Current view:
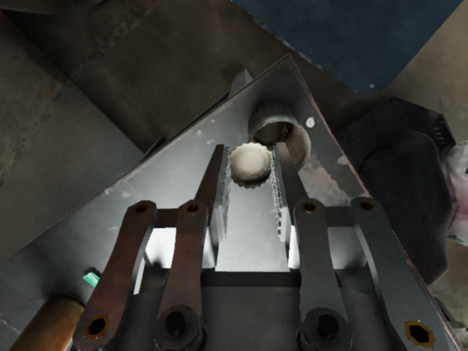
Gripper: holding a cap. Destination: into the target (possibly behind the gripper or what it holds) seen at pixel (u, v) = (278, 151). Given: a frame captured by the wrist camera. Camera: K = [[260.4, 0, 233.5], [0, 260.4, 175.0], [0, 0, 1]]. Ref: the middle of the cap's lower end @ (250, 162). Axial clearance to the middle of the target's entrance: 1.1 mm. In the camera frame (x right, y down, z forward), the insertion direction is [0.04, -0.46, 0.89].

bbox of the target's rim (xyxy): [248, 120, 310, 178]
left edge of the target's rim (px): (248, 156)
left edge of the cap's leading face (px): (230, 166)
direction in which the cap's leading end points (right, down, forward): [0.06, -0.40, 0.92]
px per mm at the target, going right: 1.7
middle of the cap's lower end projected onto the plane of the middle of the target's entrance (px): (250, 162)
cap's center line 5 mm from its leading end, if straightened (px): (251, 166)
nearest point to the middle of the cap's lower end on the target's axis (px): (279, 151)
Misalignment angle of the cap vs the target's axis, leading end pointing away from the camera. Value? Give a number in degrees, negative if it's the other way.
4
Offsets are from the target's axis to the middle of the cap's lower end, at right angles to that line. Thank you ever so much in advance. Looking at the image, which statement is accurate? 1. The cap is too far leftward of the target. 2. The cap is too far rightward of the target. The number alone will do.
1
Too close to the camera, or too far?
Too far.
